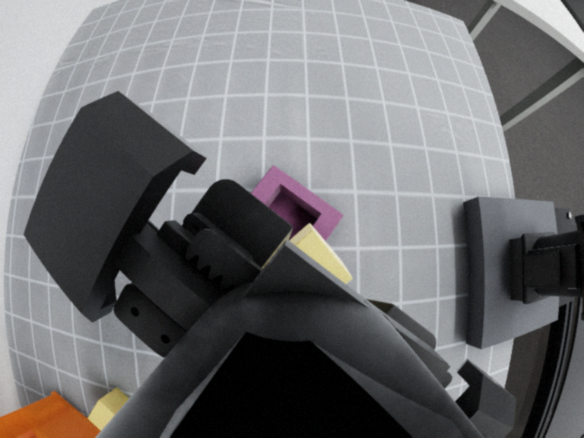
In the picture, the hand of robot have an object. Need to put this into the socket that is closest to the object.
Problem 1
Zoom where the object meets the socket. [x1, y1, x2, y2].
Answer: [140, 110, 430, 400]
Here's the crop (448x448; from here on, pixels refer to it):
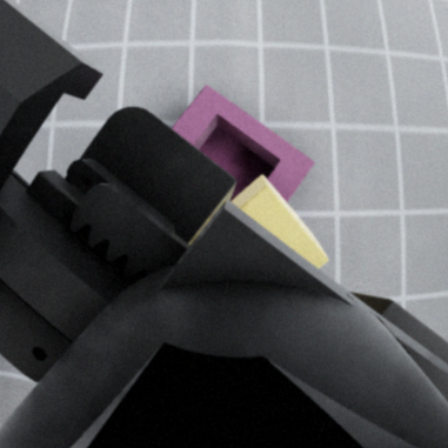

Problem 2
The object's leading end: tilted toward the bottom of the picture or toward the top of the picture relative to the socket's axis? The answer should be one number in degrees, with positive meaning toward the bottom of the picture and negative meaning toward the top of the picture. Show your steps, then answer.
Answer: Leading end at [257, 231]
10 mm back along its center line: [257, 237]
If it were straight, that would be at [259, 230]
The difference has a component of 7.1 px toward the bottom of the picture
At about 2.52 px/mm, that's 7.1 / 2.52 = 2.8 mm
Its rear end leans asin(2.8 / 10) = 16° that way, so its leading end points toward the top of the picture
Answer: -16

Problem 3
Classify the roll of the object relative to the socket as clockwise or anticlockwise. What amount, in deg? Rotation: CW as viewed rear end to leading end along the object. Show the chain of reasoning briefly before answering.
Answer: Across its leading end, its midline runs from [225, 256] to [289, 204]
Matched to the socket, that would run from [232, 262] to [282, 198]
So it's rolled about 13° clockwise
Answer: Clockwise, 13 degrees

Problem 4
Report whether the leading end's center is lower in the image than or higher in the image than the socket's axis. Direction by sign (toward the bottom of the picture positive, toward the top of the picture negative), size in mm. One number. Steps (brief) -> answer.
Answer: Leading end at [257, 231], socket at [225, 168]
Gap along the axis ≈ 9.4 mm
Pushed straight in, it lands at [254, 231]
Its miss has a component of 63.3 px toward the bottom of the picture
Scale that way ≈ 2.24 px/mm
Offset = 63.3 / 2.24 = 28.3 mm
Answer: 28.3
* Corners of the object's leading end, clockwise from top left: [198, 226], [262, 173], [314, 235], [251, 284]
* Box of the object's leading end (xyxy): [198, 173, 314, 284]
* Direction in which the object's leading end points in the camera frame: [0.03, -0.12, 0.99]
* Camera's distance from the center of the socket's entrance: 18.5 cm
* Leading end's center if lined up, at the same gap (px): [225, 164]
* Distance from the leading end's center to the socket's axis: 31.2 mm
